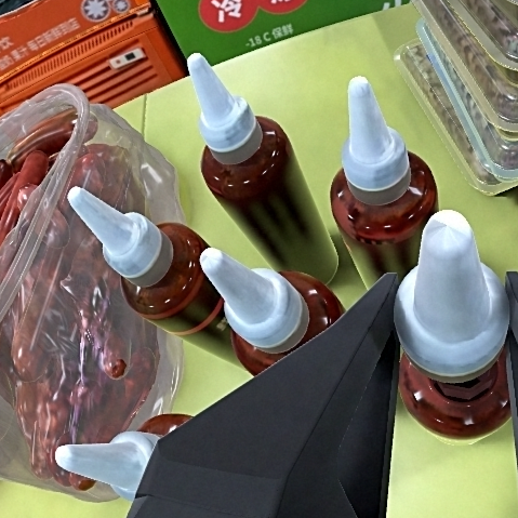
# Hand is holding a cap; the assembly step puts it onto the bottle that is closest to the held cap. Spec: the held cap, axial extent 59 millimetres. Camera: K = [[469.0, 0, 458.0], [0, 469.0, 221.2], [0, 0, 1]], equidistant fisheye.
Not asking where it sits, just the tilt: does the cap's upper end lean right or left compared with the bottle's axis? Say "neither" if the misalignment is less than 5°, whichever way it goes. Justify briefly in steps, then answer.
Lower end at (452, 332)
50 mm back along its center line: (450, 251)
If it were straight, that would be at (450, 253)
The difference has a component of 0.3 px left
At about 5.98 px/mm, that's 0.3 / 5.98 = 0.1 mm
Its upper end leans asin(0.1 / 50) = 0° that way
=> neither
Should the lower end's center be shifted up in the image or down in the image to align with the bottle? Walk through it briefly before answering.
Lower end at (452, 332), bottle at (463, 359)
Gap along the axis ≈ 28.3 mm
Pushed straight on, it lands at (453, 354)
Its miss has a component of 4.2 px up in the image
Scale that way ≈ 3.0 px/mm
Offset = 4.2 / 3.0 = 1.4 mm
=> down
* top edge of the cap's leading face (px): (452, 283)
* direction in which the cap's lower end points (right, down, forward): [0.00, 0.49, 0.87]
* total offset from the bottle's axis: 3.6 mm
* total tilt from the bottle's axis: 0°
